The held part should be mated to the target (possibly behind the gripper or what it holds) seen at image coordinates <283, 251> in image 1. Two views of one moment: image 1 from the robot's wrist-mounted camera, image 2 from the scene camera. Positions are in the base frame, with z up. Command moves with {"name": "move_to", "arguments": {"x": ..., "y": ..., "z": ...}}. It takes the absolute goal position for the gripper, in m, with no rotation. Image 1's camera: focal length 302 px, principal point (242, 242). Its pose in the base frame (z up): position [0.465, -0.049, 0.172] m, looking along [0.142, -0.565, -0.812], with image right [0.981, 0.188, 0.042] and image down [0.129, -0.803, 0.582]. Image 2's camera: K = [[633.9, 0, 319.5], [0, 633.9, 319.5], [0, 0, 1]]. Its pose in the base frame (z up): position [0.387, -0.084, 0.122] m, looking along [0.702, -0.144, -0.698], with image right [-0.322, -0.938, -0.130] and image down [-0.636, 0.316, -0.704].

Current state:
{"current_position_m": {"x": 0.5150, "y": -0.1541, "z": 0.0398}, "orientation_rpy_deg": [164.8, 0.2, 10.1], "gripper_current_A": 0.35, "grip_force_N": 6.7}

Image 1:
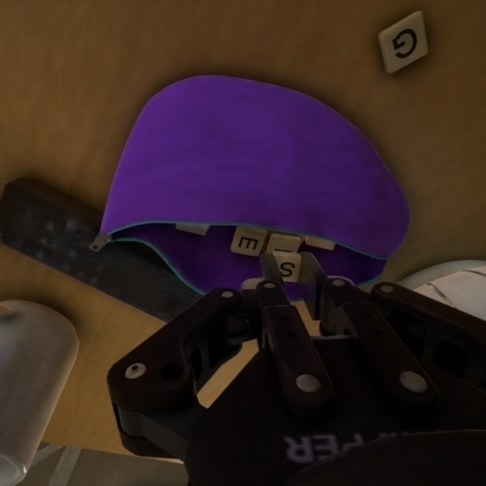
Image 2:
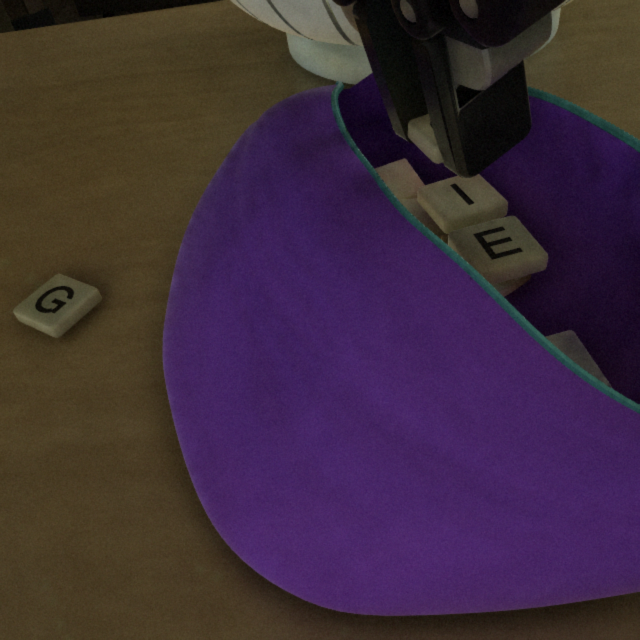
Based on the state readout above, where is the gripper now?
{"x": 0.5150, "y": -0.1541, "z": 0.0398}
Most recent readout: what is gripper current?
0.35 A
